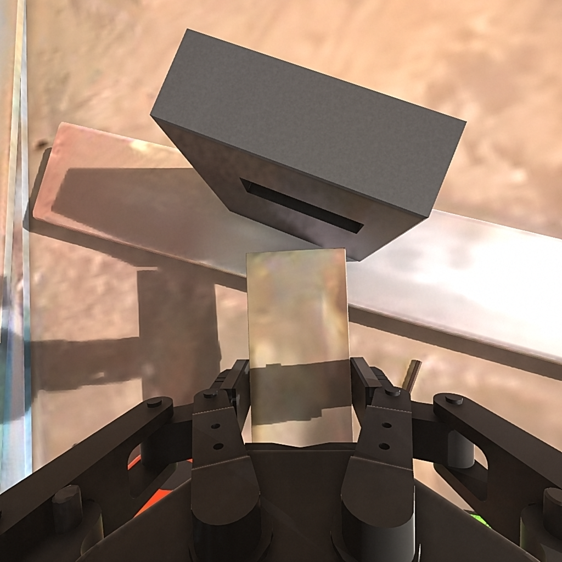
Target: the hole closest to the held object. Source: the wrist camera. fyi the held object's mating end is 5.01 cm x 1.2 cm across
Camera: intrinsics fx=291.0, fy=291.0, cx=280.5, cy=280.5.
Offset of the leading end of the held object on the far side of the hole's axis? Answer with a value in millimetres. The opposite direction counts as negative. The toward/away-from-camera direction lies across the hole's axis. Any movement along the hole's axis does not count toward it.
+24.4
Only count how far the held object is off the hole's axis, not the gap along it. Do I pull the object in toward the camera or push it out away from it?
Pull it in toward the camera, 24.4 mm.
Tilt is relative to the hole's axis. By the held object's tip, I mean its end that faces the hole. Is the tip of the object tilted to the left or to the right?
The tip is tilted to the left.
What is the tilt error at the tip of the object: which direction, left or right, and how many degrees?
Left, 25.1°
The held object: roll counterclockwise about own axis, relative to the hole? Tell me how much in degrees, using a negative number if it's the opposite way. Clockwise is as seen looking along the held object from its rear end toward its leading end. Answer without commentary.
-1.1
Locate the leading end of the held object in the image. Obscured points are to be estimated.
(295, 251)
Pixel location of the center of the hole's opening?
(300, 206)
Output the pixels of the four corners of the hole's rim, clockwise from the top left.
(238, 177), (364, 224), (356, 234), (246, 192)
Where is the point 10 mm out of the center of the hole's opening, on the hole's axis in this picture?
(291, 227)
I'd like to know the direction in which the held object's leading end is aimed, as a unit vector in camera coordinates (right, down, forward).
[-0.05, -1.00, 0.03]
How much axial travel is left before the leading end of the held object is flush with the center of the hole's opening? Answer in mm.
15.6 mm
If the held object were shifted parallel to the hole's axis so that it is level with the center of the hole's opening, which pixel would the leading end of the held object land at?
(306, 224)
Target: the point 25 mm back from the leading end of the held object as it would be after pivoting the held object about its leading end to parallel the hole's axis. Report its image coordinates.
(276, 296)
